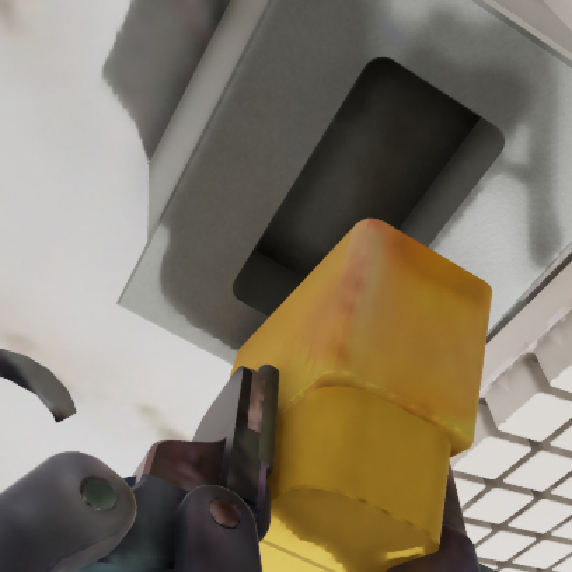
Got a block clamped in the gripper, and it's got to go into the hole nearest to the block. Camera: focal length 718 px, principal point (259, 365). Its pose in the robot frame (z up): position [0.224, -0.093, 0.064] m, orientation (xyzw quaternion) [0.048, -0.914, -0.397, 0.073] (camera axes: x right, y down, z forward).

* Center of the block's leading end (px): (349, 326)
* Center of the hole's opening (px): (357, 222)
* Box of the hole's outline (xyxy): [226, 48, 513, 356]
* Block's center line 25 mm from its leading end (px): (328, 416)
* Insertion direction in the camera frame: [0.12, -0.56, 0.82]
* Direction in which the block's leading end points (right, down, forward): [0.25, -0.79, 0.55]
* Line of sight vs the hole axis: 22.9°
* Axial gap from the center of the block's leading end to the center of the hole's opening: 12.7 mm
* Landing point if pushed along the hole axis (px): (350, 300)
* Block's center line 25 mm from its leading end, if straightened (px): (346, 389)

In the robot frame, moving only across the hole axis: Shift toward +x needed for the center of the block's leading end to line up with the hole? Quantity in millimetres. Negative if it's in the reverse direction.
2.5

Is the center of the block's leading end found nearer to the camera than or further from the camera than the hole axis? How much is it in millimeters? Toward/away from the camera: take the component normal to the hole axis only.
20.5 mm further

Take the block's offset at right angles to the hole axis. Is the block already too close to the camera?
No

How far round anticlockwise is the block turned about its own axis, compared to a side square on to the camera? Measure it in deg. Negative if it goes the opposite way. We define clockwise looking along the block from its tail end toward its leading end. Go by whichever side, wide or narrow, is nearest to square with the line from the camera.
-24.0

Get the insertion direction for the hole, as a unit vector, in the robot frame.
[-0.25, 0.19, -0.95]

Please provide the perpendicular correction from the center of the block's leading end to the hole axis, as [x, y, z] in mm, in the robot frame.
[2.5, -19.9, -4.6]

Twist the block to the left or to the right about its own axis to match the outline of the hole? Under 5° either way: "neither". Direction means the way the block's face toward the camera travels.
neither

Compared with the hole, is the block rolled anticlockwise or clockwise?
Clockwise

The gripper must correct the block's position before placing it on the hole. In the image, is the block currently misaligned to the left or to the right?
To the left

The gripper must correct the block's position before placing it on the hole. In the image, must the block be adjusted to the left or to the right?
To the right

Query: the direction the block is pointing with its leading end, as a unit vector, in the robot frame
[-0.32, -0.18, -0.93]

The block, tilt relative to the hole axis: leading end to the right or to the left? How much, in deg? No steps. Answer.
8.6° right

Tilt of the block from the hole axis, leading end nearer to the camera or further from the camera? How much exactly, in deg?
19.9° nearer
